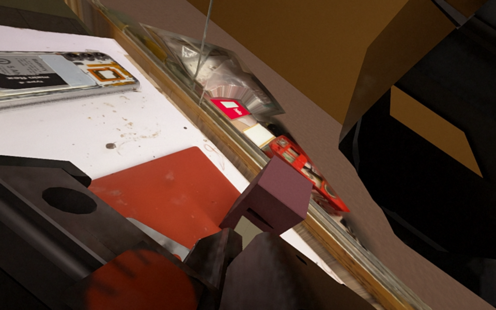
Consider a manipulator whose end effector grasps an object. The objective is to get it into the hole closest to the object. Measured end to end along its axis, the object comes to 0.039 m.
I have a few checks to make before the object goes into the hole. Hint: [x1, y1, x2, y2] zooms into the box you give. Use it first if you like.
[200, 170, 300, 270]
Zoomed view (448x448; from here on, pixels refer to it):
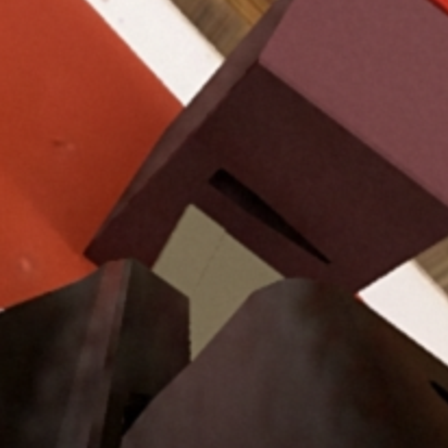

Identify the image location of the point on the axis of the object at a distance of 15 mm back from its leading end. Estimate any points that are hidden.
[199, 334]

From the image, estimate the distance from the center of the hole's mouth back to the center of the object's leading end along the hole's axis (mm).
11.7 mm

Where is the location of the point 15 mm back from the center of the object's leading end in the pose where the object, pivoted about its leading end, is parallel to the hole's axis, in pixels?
[199, 335]

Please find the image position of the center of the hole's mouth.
[271, 218]

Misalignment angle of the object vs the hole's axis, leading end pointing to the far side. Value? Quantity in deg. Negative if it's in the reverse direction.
0.9

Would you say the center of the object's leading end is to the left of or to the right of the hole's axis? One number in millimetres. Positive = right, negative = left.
-2.2

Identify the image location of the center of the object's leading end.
[242, 245]

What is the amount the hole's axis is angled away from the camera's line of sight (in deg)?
53.5°

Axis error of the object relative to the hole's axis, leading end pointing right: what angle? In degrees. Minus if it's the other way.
-0.2

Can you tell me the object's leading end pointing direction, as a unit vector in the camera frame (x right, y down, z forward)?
[0.40, -0.48, 0.79]

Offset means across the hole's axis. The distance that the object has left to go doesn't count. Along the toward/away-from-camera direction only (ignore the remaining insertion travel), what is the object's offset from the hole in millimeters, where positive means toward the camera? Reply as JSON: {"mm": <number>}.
{"mm": 6.9}

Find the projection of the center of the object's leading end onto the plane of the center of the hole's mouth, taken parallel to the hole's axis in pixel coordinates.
[270, 187]
